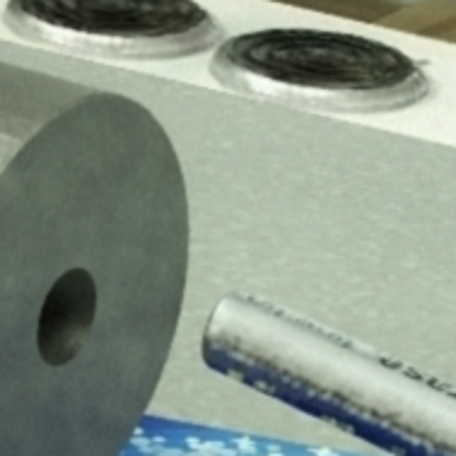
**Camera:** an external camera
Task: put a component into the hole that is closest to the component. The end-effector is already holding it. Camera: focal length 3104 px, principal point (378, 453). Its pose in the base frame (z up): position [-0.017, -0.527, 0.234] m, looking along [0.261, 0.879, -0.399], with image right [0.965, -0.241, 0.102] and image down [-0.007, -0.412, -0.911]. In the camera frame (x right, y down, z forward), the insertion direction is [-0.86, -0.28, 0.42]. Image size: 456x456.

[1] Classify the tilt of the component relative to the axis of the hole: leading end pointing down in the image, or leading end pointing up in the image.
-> up
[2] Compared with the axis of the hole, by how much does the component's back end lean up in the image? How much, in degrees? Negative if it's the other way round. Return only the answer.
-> -7
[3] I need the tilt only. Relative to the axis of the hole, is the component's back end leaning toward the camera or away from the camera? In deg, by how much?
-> away, 4°
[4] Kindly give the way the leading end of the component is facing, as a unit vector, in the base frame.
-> [-0.72, 0.68, 0.14]
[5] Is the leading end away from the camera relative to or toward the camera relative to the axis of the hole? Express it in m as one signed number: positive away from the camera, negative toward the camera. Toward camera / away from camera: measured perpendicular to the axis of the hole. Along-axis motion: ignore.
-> 0.0015
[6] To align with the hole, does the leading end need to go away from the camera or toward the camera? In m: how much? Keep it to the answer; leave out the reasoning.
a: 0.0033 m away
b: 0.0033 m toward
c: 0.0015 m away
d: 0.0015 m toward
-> d
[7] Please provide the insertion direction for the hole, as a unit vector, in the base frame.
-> [-0.72, 0.69, 0.00]
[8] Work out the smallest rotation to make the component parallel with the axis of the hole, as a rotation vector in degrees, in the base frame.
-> [-5, -6, 0]
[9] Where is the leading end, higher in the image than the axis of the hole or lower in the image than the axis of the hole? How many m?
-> higher, 0.0044 m
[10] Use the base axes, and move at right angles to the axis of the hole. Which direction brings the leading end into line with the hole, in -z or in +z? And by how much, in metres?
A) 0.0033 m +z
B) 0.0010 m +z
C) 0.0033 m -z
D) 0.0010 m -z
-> C
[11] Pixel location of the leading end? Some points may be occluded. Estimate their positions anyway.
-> (222, 325)
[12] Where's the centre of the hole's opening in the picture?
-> (67, 317)
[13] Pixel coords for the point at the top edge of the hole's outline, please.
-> (82, 268)
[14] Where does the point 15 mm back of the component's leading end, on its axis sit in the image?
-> (333, 377)
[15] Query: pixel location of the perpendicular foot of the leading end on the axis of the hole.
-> (204, 360)
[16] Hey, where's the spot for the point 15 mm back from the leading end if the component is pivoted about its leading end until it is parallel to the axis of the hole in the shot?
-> (336, 361)
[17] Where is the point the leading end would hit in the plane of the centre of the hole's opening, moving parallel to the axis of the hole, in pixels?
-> (84, 283)
